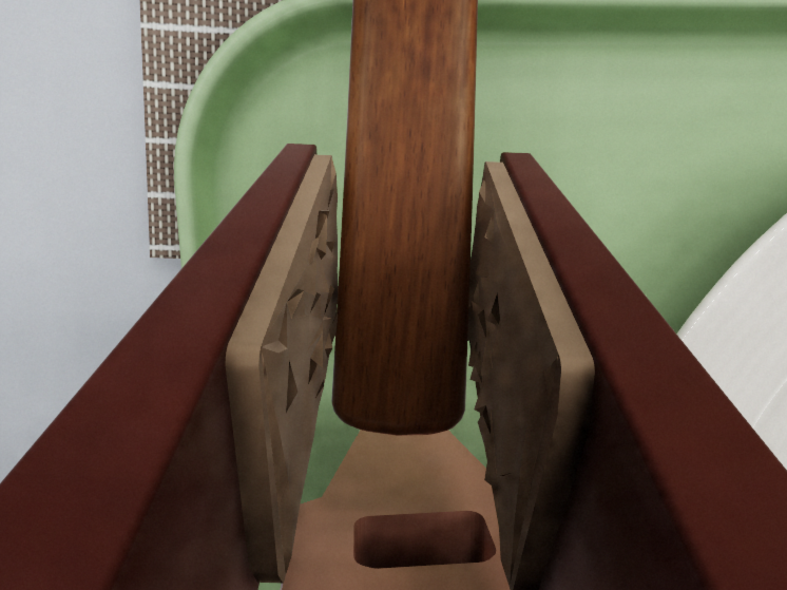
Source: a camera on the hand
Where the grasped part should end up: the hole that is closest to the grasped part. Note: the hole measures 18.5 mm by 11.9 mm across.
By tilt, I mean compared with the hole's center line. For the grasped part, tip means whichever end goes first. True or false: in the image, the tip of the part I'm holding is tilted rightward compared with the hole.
False

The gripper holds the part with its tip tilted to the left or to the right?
The tip is tilted to the left.

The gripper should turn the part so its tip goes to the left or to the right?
So the tip goes to the right.

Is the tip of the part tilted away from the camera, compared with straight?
No

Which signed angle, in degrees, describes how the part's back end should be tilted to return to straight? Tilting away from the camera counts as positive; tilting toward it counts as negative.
-5°

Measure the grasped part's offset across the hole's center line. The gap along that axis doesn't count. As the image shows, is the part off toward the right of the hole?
No

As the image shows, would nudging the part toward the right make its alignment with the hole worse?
No
